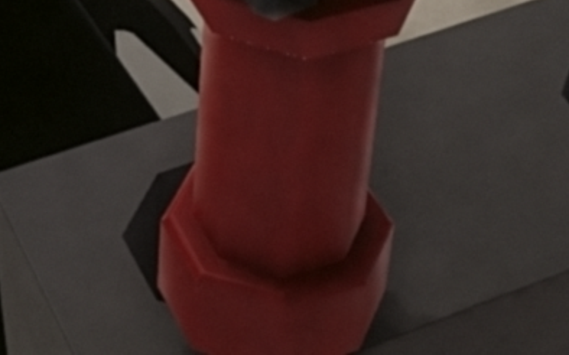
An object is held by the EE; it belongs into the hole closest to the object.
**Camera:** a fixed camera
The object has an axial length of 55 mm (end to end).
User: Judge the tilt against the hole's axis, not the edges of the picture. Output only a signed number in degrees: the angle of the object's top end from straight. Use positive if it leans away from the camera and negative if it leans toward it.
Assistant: 1.6
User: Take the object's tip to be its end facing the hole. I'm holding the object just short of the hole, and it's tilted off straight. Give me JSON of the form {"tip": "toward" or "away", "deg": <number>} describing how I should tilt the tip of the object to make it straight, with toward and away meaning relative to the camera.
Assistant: {"tip": "away", "deg": 1.6}
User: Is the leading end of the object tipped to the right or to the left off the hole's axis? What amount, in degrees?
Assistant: 4.1° left
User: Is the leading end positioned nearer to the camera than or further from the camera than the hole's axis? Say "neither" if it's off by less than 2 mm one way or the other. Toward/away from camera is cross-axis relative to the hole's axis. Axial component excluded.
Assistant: Nearer
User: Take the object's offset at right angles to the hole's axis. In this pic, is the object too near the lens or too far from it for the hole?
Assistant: Too near
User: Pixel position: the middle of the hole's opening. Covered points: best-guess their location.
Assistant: (242, 231)
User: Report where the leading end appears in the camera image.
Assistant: (271, 295)
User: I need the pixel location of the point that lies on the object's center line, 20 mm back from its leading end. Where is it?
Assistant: (286, 128)
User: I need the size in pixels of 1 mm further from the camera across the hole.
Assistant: 7.7
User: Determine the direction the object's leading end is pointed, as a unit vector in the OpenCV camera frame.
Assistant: [-0.07, 0.84, 0.53]
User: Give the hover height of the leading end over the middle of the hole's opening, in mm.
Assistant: 5.2
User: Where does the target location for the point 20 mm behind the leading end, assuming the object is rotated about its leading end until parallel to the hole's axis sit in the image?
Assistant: (269, 132)
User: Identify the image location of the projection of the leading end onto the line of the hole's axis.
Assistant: (241, 193)
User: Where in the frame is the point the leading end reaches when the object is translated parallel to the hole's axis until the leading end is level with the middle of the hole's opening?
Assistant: (271, 334)
